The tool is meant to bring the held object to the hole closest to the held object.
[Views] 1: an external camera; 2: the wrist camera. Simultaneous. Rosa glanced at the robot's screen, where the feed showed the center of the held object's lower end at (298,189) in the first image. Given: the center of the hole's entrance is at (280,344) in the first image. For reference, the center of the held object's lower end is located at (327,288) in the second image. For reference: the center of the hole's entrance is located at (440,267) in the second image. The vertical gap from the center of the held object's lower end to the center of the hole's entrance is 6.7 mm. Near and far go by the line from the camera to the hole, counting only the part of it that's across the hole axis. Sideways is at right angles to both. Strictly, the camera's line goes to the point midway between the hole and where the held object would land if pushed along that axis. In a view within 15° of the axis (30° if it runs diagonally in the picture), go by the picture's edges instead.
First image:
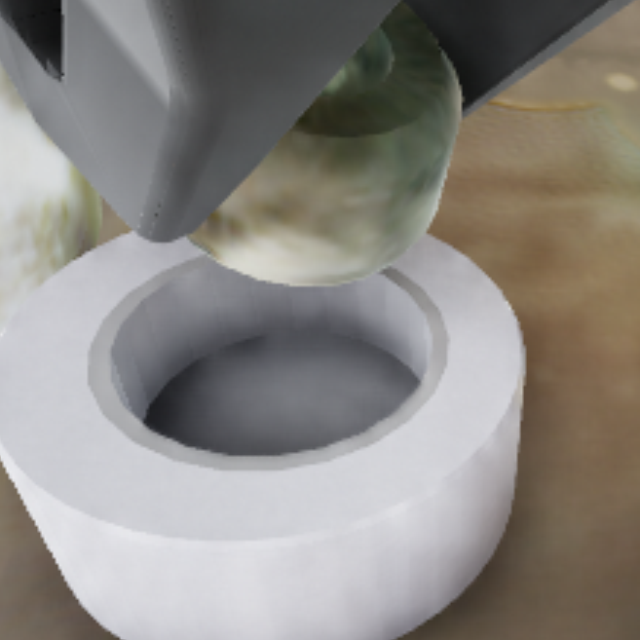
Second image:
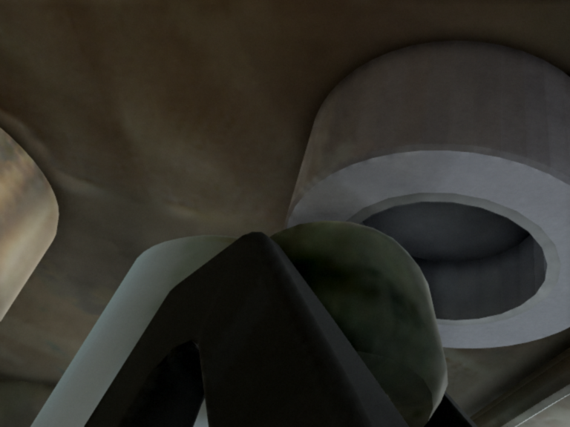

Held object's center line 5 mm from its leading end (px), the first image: (302,150)
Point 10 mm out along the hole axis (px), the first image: (264,253)
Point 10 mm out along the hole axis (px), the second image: (435,335)
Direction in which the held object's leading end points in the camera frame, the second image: [0.01, -0.64, 0.77]
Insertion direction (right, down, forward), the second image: [0.22, -0.75, 0.62]
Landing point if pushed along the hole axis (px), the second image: (336,245)
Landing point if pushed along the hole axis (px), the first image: (306,247)

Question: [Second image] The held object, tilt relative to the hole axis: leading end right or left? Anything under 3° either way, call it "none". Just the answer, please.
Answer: Left

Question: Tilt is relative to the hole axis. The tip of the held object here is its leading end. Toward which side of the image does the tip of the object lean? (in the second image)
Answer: Left

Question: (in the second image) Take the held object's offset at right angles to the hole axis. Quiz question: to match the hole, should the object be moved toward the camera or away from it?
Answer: Away from it

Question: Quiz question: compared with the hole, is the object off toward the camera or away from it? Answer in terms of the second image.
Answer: Toward it

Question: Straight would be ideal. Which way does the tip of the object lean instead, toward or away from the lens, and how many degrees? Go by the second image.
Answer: Away from the lens, 10°

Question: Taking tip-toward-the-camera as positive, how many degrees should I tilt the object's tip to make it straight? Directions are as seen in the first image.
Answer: 14 degrees
